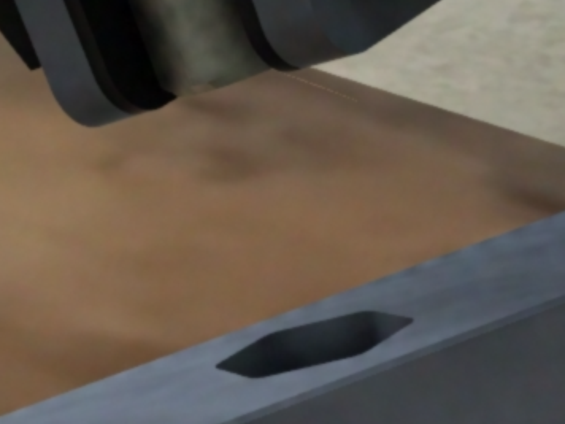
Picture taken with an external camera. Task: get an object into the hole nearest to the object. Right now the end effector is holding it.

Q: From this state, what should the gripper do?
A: Tilt the object's rear end 6.3° right, pivoting on its leading end. Shift the object 1 mm left and 1 mm toward the camera. Then push it straight in.
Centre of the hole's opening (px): [313, 343]
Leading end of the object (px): [257, 61]
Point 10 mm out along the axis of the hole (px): [286, 232]
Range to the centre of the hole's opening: 18.5 cm
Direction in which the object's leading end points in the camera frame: [0.38, 0.86, 0.34]
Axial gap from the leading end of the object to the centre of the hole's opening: 24 mm
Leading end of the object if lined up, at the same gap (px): [246, 66]
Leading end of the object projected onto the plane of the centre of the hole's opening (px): [323, 337]
